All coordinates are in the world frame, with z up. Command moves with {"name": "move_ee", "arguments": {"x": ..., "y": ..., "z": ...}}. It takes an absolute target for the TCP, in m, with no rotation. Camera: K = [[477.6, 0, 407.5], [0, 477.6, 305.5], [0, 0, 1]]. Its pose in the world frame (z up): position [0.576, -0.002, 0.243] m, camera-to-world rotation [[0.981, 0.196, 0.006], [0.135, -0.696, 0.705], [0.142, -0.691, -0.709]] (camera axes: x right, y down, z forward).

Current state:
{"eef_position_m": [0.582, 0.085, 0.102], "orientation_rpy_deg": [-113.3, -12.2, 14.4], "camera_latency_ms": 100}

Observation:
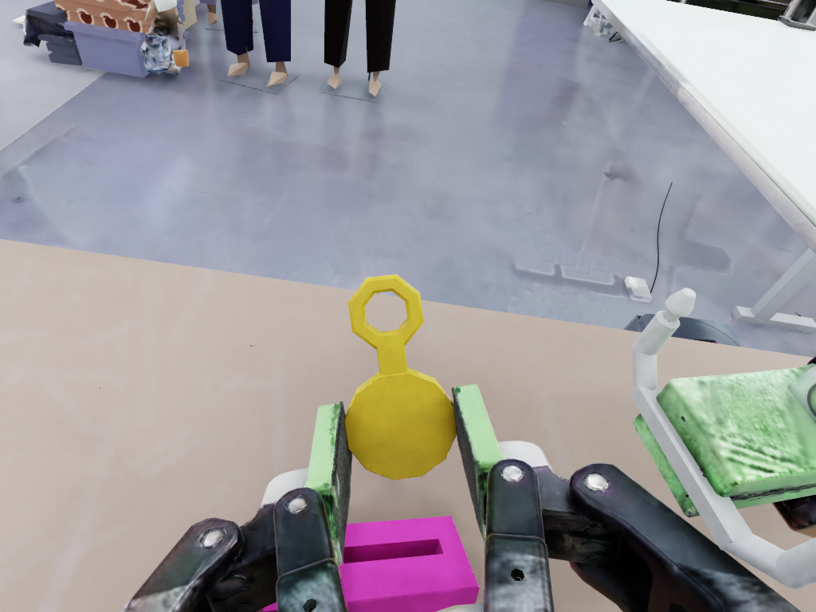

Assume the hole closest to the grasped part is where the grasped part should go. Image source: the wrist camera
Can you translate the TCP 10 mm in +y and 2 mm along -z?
{"name": "move_ee", "arguments": {"x": 0.582, "y": 0.095, "z": 0.100}}
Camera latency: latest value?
100 ms
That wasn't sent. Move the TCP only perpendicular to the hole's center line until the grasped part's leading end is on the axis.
{"name": "move_ee", "arguments": {"x": 0.582, "y": 0.084, "z": 0.102}}
